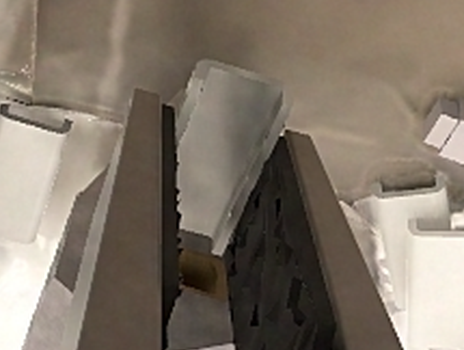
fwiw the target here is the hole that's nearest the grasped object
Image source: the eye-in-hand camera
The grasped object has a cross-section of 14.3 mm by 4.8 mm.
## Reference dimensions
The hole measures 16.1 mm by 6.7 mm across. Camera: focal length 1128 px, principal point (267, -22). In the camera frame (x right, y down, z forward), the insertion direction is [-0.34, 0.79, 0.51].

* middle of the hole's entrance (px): (166, 262)
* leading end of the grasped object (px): (178, 232)
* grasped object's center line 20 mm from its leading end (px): (219, 139)
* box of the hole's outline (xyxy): [111, 235, 217, 294]
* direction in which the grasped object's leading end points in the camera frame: [-0.33, 0.78, 0.53]
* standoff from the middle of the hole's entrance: 0.28 cm
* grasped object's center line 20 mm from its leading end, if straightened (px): (220, 137)
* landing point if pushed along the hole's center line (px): (172, 244)
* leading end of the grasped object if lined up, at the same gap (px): (172, 250)

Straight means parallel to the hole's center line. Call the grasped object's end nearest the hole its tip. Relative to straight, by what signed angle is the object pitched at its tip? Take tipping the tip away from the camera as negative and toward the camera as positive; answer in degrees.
-2°

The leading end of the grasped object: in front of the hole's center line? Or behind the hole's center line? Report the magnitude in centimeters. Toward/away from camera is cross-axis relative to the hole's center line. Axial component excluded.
0.40 cm behind

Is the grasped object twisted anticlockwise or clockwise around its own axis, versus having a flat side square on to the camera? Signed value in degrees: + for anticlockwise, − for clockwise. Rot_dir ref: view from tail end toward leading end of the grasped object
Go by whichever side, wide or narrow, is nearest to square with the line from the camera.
12

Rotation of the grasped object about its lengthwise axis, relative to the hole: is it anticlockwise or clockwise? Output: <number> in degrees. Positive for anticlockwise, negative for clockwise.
3

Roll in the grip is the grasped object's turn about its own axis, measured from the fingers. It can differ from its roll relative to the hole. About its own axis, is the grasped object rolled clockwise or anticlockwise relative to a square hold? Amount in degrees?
0°
